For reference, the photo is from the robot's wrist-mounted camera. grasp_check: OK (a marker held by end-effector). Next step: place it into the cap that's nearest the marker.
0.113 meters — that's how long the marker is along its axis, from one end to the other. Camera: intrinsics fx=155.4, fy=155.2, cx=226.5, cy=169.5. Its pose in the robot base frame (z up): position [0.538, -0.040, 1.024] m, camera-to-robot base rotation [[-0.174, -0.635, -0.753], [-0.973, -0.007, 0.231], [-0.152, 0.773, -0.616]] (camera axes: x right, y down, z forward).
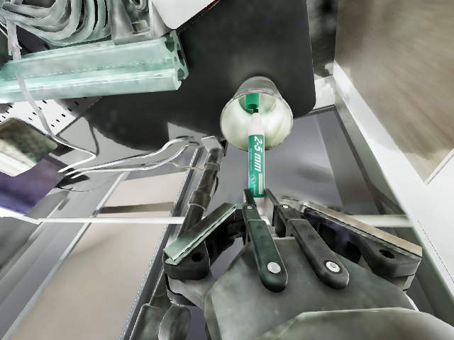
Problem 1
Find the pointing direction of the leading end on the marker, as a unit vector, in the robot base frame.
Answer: [0.62, 0.01, -0.78]

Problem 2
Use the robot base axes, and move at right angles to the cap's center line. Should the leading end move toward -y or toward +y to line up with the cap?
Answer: +y

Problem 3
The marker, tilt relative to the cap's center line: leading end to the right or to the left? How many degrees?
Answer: 1° left

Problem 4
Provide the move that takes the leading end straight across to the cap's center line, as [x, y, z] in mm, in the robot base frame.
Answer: [-3.0, 4.0, -2.1]

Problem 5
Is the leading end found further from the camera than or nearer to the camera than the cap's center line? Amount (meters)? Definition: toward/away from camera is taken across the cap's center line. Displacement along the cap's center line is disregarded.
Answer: Can't tell exactly from this view: probably between 0.0120 m nearer and 0.0020 m nearer. A closer look or another angle would help.

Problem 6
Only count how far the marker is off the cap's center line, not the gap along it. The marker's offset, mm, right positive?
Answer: 3.8 mm

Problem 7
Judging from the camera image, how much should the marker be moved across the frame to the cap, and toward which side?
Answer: 3.8 mm toward the left
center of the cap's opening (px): (252,106)
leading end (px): (255,108)
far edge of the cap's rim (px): (252,109)
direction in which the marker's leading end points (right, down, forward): [0.00, -1.00, 0.02]
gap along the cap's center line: 0.0040 m
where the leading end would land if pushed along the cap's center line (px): (255,104)
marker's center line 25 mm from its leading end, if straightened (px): (255,130)
